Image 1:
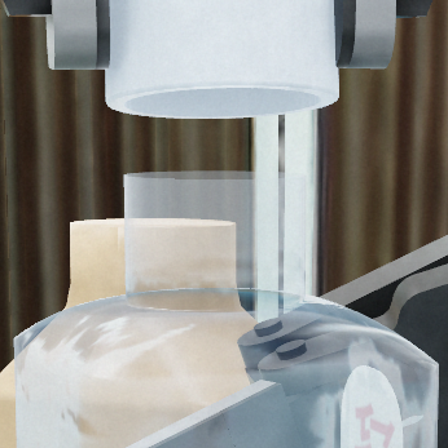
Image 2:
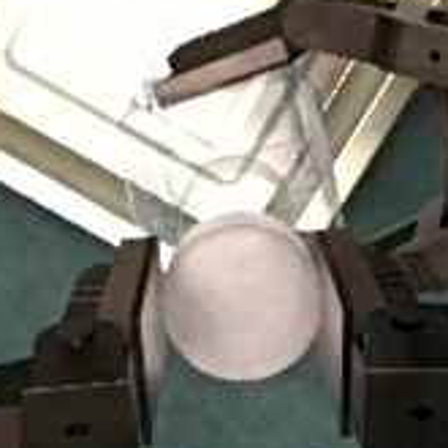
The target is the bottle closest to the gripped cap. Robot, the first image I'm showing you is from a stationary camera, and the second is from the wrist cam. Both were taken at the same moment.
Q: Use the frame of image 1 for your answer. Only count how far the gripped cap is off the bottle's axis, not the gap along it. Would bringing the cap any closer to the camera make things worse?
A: Yes
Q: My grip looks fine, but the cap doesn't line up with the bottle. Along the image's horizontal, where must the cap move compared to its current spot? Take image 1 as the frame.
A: To the left of it.
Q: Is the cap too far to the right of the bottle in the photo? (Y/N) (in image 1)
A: Y
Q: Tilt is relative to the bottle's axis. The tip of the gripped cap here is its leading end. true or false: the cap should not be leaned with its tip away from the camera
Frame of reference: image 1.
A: false
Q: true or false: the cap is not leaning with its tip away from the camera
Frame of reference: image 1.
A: true
